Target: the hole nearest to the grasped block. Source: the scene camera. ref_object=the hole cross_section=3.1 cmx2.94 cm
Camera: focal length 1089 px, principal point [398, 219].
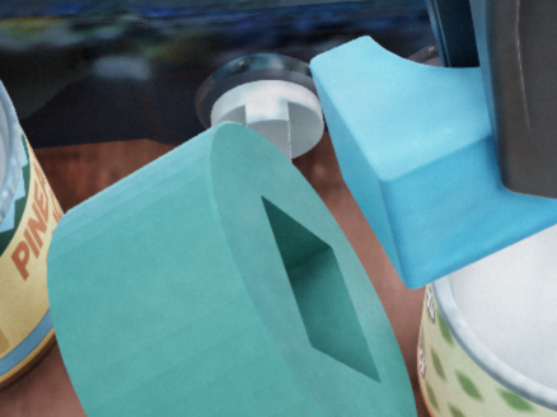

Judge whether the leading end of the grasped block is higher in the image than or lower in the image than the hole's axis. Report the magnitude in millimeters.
Higher, 14 mm
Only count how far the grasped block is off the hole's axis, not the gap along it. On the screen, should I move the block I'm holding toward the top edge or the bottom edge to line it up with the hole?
bottom
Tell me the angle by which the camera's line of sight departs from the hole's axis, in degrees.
73°
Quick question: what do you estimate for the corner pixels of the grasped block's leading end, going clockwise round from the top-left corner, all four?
[304, 58], [379, 181], [409, 294], [340, 174]
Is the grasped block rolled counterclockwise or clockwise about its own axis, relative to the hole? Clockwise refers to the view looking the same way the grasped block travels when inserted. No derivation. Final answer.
Clockwise
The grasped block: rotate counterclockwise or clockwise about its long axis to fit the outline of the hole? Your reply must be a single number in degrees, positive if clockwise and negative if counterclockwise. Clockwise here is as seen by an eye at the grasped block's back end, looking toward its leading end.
-10
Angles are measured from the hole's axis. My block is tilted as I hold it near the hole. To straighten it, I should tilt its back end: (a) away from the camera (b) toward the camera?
b
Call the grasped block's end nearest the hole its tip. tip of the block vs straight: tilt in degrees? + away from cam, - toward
-20°
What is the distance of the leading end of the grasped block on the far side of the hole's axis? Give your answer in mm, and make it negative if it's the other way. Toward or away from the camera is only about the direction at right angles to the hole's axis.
-19
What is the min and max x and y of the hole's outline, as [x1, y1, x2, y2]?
[259, 194, 382, 384]
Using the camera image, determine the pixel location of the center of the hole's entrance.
[322, 291]
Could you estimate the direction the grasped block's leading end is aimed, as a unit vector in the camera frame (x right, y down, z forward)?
[-0.90, 0.41, -0.15]
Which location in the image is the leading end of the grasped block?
[357, 178]
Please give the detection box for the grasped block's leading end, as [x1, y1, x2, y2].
[304, 58, 409, 294]
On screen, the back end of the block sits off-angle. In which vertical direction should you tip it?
Up
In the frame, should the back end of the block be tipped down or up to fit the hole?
up
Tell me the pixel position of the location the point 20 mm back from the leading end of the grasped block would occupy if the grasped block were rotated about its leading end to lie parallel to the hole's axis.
[466, 118]
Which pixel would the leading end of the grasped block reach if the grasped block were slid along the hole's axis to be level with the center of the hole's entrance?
[254, 234]
